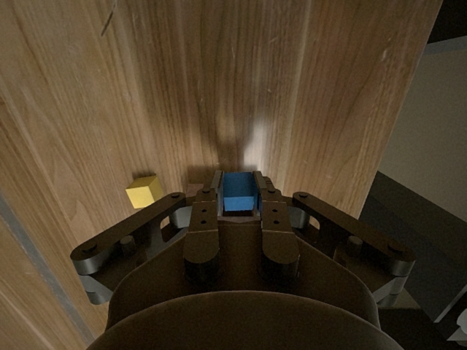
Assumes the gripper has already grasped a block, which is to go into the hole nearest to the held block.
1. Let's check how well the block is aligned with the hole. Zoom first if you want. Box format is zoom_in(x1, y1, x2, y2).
zoom_in(190, 150, 290, 250)
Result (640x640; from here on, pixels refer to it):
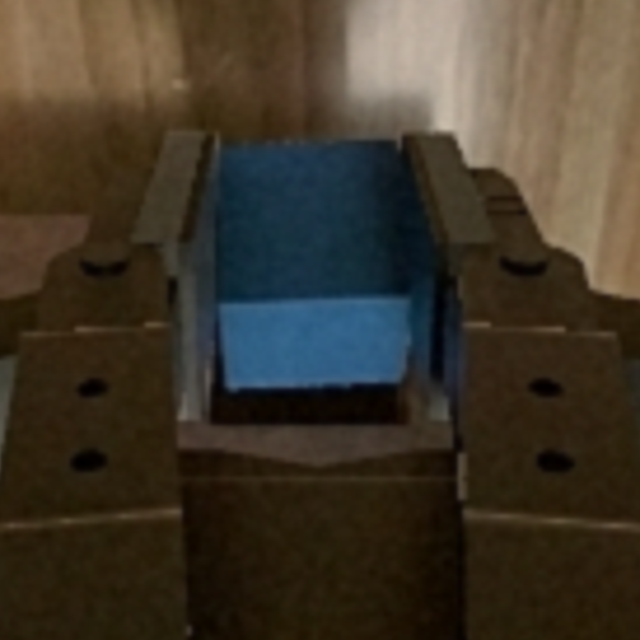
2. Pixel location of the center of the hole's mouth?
[304, 336]
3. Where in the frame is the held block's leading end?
[310, 308]
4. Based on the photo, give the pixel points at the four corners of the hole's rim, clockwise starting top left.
[210, 256], [396, 256], [410, 425], [202, 425]
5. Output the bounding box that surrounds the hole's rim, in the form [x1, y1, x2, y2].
[202, 256, 410, 425]
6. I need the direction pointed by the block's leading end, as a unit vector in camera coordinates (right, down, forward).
[0.01, 0.58, 0.82]
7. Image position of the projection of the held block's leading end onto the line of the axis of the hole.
[305, 325]
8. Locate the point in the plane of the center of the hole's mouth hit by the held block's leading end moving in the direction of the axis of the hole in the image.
[309, 319]
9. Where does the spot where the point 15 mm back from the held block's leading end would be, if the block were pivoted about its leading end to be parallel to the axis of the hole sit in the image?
[312, 248]
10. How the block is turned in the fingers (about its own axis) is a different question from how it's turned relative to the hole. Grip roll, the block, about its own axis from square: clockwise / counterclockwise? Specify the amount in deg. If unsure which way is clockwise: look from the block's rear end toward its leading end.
counterclockwise, 2.7°
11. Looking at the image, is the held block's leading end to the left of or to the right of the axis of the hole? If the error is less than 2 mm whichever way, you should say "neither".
neither
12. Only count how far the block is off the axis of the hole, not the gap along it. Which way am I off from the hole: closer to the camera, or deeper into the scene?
Deeper into the scene.
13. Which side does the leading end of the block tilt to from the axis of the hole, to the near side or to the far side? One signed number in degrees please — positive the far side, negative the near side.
5.3
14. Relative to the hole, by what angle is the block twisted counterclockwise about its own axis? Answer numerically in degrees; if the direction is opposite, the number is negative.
2.3
